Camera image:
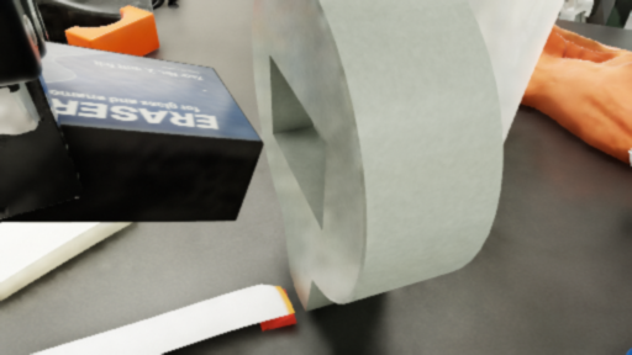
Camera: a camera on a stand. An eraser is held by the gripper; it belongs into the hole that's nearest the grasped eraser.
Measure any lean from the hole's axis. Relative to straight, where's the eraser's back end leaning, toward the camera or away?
It's leaning toward the camera.

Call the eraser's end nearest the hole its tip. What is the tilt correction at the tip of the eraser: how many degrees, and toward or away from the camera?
17° toward the camera

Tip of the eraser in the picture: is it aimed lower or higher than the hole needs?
lower

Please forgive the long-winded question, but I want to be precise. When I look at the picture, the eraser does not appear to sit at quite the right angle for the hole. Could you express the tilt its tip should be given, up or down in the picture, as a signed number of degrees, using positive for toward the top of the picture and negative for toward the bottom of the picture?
+14°

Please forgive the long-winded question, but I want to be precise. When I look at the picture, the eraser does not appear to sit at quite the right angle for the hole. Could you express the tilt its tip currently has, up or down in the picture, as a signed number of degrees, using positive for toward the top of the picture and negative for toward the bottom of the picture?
-14°

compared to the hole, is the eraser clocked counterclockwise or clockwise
counterclockwise

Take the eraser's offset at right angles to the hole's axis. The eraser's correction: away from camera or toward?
Toward the camera.

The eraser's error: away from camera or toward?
Away from the camera.

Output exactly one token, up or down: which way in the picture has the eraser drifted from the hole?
up
